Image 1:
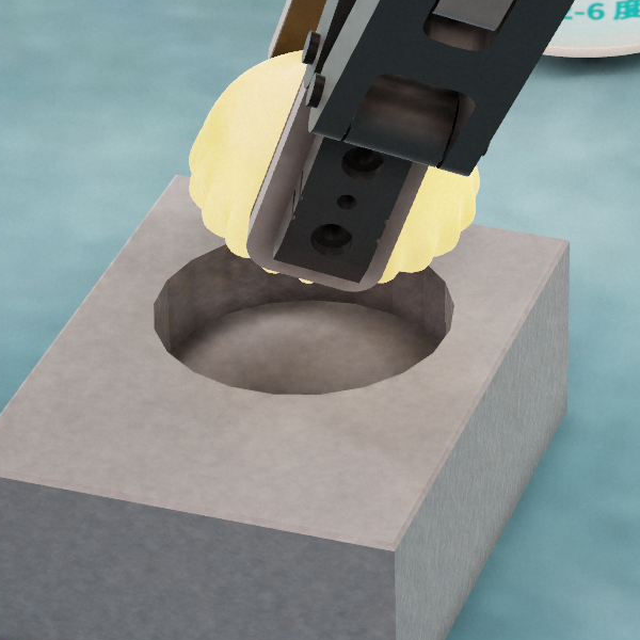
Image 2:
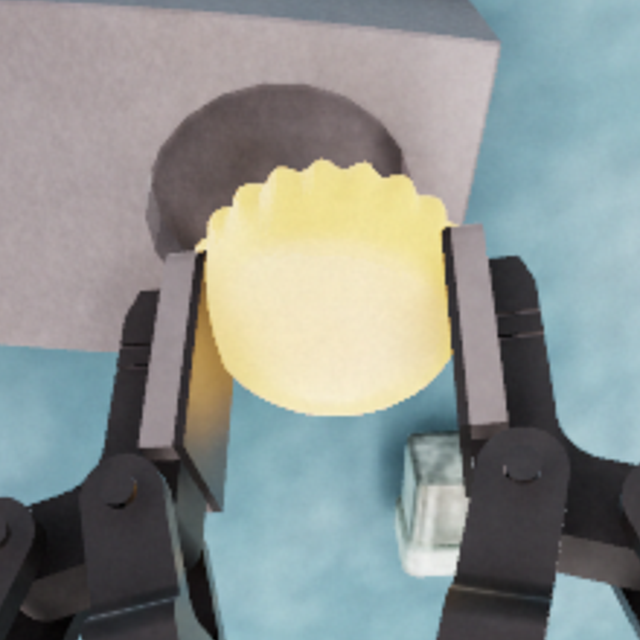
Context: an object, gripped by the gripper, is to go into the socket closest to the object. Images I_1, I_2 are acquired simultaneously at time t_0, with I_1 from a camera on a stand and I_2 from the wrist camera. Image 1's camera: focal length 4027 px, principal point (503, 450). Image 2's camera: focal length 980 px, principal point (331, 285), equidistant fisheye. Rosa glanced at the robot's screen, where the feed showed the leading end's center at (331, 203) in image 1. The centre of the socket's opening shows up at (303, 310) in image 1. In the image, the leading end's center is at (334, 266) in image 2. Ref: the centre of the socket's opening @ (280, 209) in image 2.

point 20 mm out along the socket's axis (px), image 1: (300, 205)
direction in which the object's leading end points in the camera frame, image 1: [-0.11, 0.73, 0.67]
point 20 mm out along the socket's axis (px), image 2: (283, 266)
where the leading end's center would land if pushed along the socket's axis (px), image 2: (328, 223)
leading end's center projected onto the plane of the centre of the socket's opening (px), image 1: (333, 284)
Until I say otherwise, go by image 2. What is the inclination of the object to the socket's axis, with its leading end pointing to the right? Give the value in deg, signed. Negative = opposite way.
7
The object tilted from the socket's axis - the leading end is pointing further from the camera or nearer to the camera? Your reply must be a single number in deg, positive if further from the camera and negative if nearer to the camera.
-7
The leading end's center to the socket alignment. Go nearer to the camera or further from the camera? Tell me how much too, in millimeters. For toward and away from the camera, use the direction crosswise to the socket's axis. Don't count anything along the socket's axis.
nearer, 4 mm
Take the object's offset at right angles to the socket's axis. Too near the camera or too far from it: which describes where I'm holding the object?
Too far from it.
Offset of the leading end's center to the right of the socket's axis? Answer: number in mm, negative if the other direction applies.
8
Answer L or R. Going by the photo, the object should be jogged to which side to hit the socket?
L
